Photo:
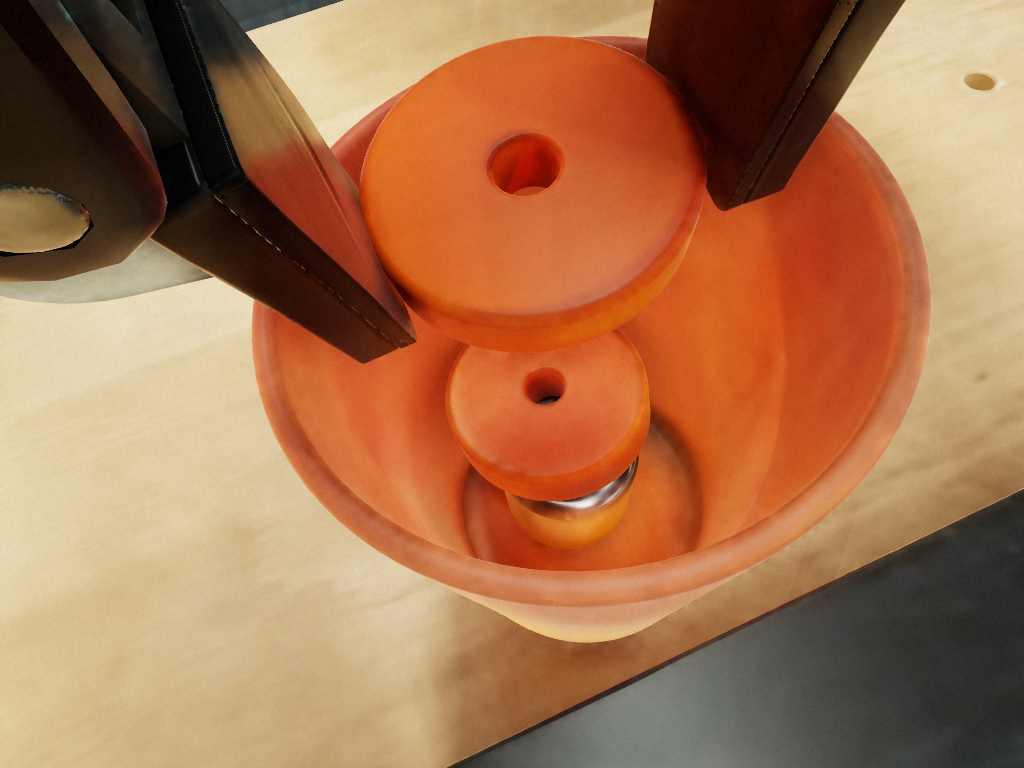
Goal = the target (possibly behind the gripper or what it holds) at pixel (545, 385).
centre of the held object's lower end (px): x=532, y=214
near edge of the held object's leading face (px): x=550, y=357
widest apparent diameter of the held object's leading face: 314 px
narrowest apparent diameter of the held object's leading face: 259 px
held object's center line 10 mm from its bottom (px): x=519, y=158
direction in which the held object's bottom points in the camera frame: [0.17, 0.34, 0.92]
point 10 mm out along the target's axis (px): x=541, y=357
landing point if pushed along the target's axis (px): x=549, y=386
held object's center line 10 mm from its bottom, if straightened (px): x=525, y=148
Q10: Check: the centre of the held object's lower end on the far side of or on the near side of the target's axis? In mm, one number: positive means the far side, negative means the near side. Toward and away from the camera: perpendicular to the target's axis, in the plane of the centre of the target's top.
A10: -0.3
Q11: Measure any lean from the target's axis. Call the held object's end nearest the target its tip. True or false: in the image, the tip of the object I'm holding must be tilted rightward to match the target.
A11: False
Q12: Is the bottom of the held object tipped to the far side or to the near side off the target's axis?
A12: far side
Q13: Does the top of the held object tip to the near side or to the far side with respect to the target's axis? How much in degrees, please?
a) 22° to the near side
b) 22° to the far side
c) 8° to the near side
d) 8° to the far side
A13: c
